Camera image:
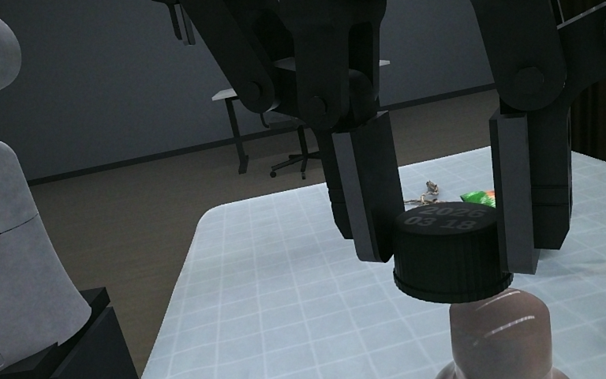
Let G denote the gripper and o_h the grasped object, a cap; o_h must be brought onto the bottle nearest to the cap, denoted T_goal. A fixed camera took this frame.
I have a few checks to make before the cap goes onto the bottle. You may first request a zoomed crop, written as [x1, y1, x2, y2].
[280, 69, 590, 379]
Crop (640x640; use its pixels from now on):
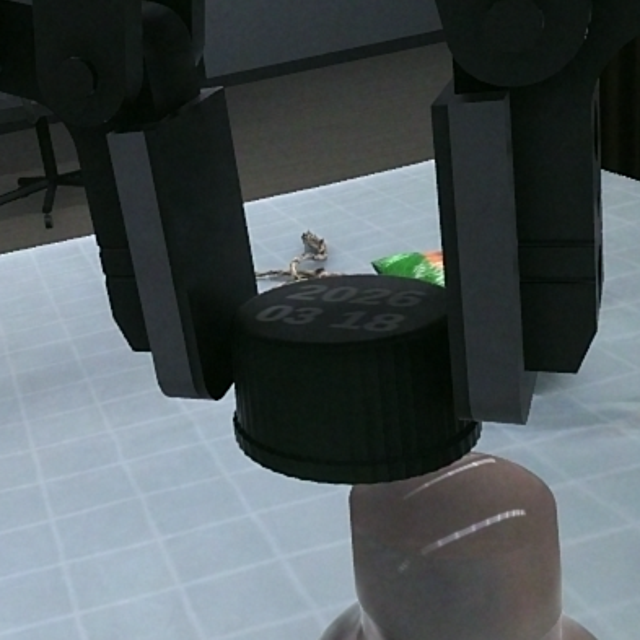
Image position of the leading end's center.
[353, 427]
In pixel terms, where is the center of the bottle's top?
[448, 499]
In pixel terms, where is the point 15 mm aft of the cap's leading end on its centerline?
[343, 318]
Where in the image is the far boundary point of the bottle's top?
[439, 448]
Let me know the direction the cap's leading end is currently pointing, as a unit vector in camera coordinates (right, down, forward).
[0.17, 0.96, 0.24]
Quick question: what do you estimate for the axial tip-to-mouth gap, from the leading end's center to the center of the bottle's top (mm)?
11.0 mm
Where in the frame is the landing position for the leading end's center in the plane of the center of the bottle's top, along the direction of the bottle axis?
[362, 500]
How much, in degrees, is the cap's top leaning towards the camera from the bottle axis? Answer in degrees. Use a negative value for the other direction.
-4
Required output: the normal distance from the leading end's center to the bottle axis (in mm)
10.7 mm
